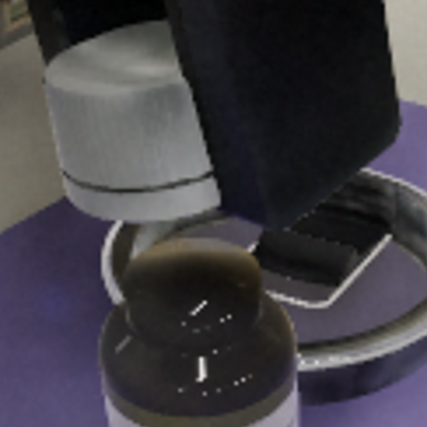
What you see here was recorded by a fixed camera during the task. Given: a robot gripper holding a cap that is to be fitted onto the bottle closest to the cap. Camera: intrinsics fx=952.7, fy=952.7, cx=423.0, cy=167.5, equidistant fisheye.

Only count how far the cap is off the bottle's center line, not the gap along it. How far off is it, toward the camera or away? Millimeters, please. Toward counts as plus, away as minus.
+2.6 mm
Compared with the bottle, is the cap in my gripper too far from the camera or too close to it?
It's too close to the camera.
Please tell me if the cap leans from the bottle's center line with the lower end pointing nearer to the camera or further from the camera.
Nearer
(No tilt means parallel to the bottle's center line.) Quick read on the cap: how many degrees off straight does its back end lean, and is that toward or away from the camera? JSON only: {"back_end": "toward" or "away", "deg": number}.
{"back_end": "away", "deg": 2.3}
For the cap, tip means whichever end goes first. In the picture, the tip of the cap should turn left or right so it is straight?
left
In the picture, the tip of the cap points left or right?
right
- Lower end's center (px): (167, 172)
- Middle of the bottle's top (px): (191, 274)
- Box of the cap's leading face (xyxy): [67, 128, 269, 224]
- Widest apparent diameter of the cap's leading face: 205 px
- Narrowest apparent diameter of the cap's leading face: 89 px
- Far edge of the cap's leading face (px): (166, 131)
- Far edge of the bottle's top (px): (188, 237)
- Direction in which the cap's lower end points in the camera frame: [0.05, 0.89, 0.45]
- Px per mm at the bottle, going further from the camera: 4.9
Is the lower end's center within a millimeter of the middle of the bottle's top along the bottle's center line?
No
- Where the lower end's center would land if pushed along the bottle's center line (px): (176, 288)
